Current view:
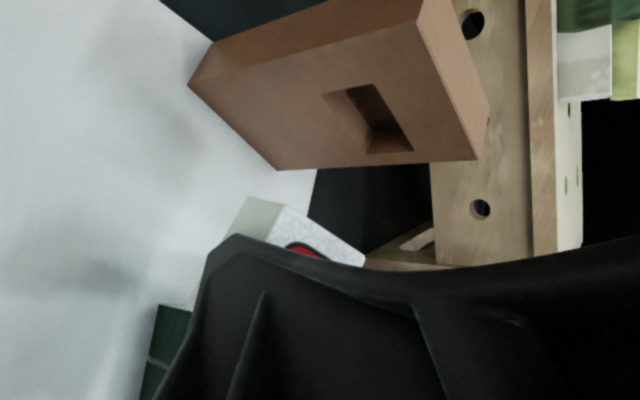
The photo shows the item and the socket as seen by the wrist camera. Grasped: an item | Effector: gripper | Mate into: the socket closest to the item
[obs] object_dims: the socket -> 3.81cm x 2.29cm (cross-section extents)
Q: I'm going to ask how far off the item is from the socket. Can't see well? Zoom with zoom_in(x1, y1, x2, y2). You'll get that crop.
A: zoom_in(140, 0, 510, 370)
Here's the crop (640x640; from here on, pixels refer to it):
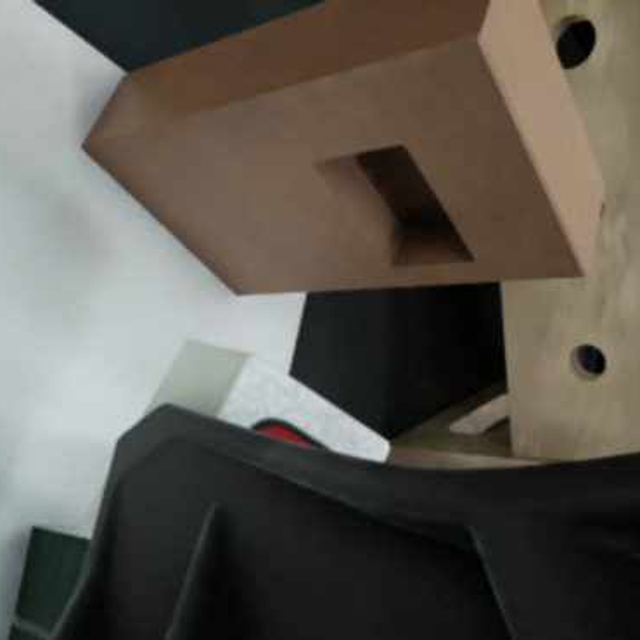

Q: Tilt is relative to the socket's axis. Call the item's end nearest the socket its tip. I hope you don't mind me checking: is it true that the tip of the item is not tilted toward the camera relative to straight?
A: No

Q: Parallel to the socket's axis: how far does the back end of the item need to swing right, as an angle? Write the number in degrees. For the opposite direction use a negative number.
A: 7

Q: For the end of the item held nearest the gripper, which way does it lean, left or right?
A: left

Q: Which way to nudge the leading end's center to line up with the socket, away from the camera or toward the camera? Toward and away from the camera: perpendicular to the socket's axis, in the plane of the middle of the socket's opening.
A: Away

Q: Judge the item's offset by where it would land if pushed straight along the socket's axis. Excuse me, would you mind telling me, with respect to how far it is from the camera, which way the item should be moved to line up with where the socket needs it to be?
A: Farther from the camera

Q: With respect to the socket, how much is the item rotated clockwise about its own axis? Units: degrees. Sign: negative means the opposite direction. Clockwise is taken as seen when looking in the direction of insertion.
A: -9

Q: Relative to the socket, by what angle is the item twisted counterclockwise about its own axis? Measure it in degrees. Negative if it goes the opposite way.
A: 9
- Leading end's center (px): [291, 390]
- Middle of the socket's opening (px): [396, 213]
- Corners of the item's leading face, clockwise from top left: [186, 335], [252, 350], [393, 444], [320, 420]
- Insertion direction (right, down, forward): [0.32, -0.86, 0.41]
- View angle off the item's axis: 82 degrees
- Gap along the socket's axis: 51.8 mm
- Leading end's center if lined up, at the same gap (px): [324, 423]
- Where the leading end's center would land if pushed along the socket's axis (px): [373, 170]
